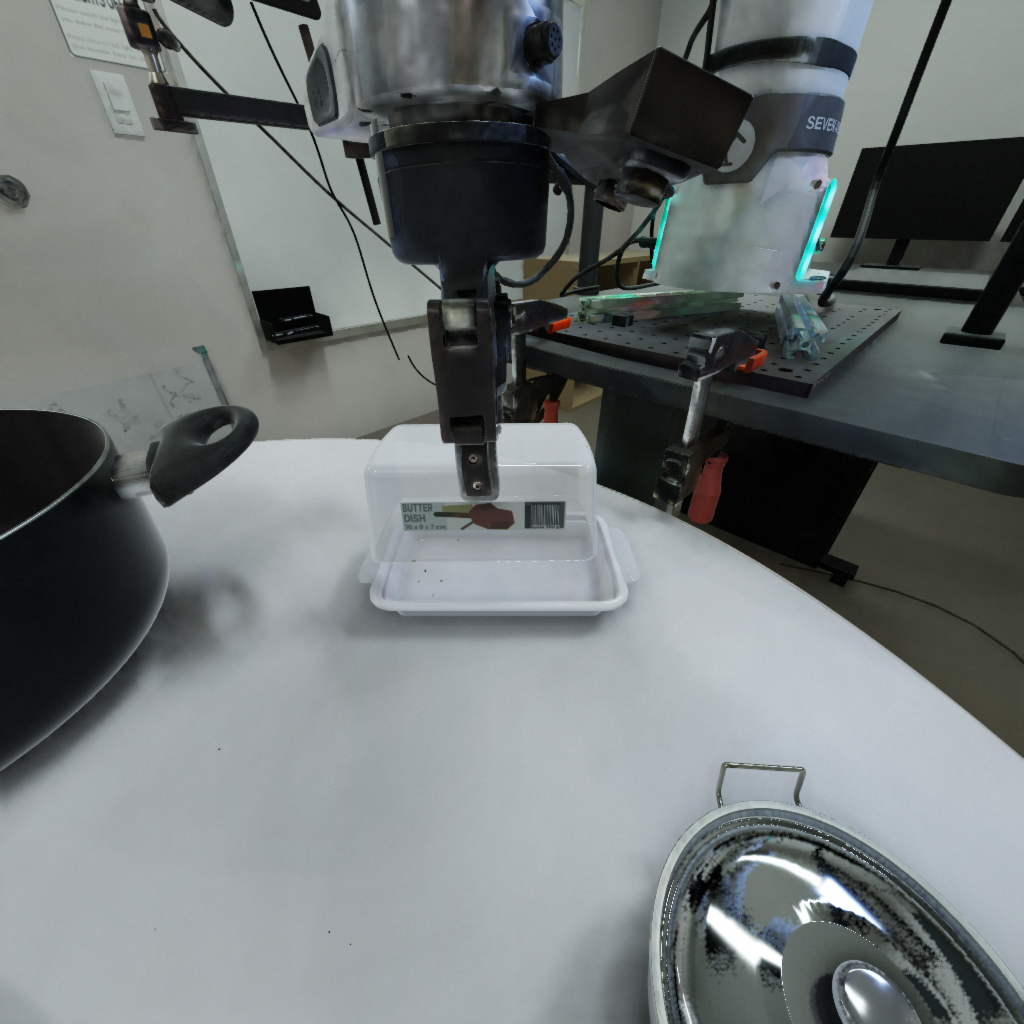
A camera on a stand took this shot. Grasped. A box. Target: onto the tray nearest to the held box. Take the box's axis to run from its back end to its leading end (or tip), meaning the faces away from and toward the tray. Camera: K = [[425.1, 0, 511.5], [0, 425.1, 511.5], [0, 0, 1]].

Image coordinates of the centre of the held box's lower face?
(486,525)
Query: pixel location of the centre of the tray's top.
(500,551)
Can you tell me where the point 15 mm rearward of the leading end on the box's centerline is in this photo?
(485,507)
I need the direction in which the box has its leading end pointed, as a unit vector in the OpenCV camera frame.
[0.01, 0.86, 0.51]
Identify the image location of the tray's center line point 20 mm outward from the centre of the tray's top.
(499,528)
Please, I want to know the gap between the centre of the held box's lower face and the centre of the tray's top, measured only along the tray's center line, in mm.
8 mm
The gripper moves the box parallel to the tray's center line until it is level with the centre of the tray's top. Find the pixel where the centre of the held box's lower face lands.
(486,533)
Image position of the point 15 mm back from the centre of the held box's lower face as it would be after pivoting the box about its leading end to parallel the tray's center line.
(485,507)
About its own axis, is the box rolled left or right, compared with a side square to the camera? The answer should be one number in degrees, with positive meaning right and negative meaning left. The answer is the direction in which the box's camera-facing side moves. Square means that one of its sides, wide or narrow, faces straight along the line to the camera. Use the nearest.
-4
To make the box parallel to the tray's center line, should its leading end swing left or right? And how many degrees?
0 degrees
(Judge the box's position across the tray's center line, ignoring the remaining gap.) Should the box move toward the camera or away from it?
toward
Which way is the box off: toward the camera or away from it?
Away from the camera, 21 mm.
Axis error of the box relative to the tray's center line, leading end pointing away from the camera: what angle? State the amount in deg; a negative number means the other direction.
-4
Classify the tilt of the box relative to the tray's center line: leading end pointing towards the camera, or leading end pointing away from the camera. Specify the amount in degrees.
towards, 4 degrees
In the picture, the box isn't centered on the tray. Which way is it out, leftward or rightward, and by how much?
Leftward, 9 mm
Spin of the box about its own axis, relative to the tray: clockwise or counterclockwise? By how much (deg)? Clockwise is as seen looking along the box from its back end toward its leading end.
0 degrees
